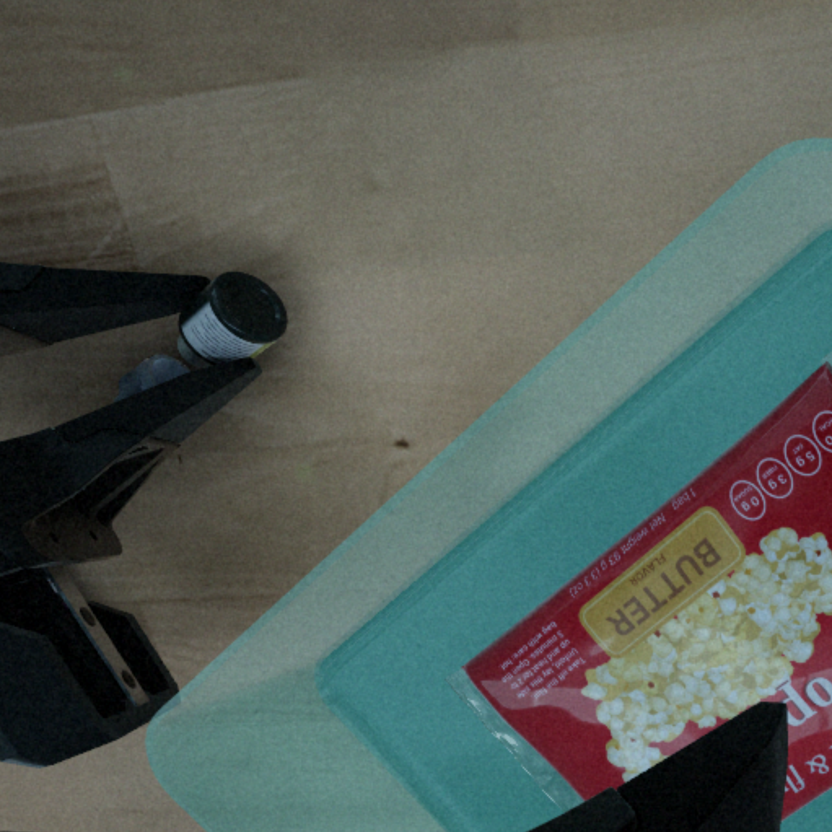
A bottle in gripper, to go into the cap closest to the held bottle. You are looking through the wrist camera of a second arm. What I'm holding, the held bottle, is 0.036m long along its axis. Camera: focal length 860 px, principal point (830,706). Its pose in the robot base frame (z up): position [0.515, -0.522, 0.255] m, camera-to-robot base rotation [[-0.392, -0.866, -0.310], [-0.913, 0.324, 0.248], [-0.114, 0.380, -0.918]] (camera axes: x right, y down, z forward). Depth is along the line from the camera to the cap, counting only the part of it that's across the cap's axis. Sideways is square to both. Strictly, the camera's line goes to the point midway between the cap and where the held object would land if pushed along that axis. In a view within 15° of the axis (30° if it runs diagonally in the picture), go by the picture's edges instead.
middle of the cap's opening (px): (176,382)
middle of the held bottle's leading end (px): (198,350)
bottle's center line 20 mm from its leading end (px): (227,326)
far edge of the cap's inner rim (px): (191,375)
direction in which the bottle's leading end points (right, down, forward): [-0.82, 0.11, 0.56]
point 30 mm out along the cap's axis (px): (254,347)
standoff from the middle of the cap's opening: 12.1 mm
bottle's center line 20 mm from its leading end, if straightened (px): (251,326)
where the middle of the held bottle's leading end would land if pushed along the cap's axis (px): (167,364)
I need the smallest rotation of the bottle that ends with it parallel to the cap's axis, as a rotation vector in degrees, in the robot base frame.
[22, -2, -1]
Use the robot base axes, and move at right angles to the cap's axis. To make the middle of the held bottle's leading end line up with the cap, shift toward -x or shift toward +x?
-x
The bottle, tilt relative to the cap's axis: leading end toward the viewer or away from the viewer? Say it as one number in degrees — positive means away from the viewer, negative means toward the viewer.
+21.6
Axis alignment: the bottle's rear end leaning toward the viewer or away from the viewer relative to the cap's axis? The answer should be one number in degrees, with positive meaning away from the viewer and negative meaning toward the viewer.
-21.6
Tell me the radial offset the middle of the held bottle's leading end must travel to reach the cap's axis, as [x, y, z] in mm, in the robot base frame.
[-5.4, 0.4, 0.5]
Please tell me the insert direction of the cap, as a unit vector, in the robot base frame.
[0.07, 1.00, 0.00]
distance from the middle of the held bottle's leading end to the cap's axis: 5.4 mm
